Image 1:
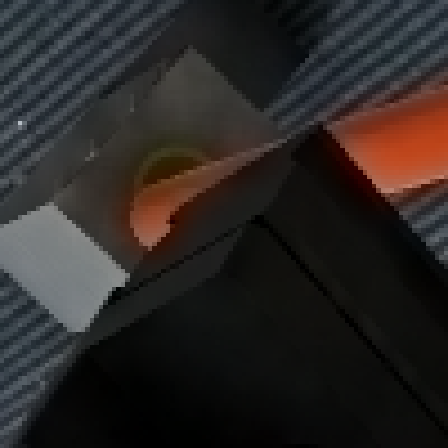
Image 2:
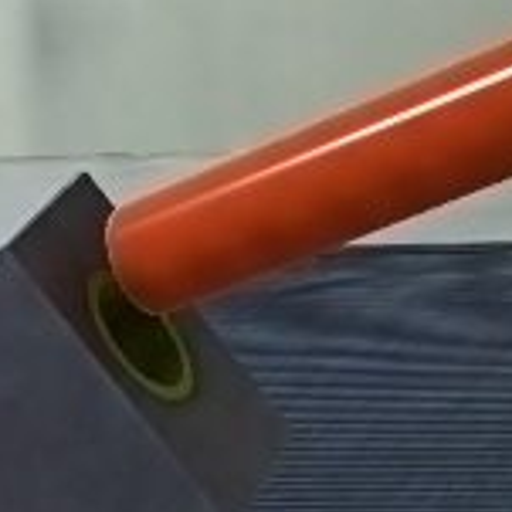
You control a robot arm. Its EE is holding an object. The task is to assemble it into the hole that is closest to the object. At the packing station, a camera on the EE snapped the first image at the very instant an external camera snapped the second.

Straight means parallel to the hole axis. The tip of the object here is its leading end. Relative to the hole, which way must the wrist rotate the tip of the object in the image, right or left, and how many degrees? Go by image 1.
Right, 13 degrees

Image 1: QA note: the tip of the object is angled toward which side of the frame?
Left

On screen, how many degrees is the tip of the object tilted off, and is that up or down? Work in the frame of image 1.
4°, down

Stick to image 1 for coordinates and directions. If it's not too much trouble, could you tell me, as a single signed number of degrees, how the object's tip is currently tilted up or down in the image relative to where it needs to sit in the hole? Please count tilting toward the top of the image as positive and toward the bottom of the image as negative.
-4°

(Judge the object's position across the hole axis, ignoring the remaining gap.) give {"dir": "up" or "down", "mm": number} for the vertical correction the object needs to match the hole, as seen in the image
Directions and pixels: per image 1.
{"dir": "up", "mm": 3.3}

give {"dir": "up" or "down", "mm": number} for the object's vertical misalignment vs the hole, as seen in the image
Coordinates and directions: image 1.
{"dir": "down", "mm": 3.3}

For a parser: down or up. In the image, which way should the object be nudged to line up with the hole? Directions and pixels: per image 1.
up

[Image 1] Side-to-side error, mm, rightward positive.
-2.7 mm

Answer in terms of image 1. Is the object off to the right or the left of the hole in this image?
The left

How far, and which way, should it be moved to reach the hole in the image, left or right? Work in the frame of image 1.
2.7 mm right
